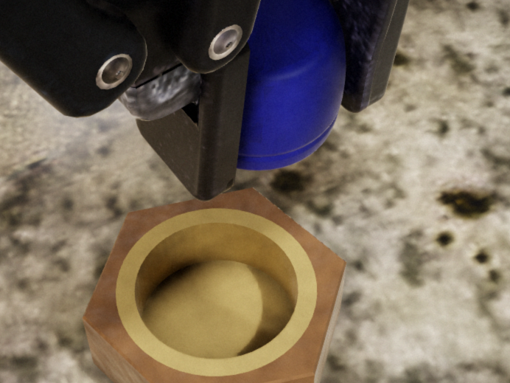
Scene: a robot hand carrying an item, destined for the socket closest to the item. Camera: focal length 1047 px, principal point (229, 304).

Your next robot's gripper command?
Tilt the item's top 3° left and 4° away from the camera, pivoting on its leading end. Shift the item 8.0 mm left and 19.1 mm toward the camera. Then guide it straight in.
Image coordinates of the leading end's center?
(254, 109)
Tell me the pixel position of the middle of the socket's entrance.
(216, 287)
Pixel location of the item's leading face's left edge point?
(173, 108)
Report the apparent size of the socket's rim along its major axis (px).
163 px
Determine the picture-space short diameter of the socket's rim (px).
136 px
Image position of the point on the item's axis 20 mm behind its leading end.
(261, 32)
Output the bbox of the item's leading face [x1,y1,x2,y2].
[173, 48, 334, 175]
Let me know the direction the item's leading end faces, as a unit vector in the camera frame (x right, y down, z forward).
[-0.04, 0.49, 0.87]
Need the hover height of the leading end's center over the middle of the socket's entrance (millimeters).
30.8 mm
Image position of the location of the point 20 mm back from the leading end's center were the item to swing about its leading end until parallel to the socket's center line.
(255, 26)
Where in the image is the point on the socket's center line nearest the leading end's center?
(211, 190)
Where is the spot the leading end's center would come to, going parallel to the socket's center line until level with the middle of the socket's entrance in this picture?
(253, 211)
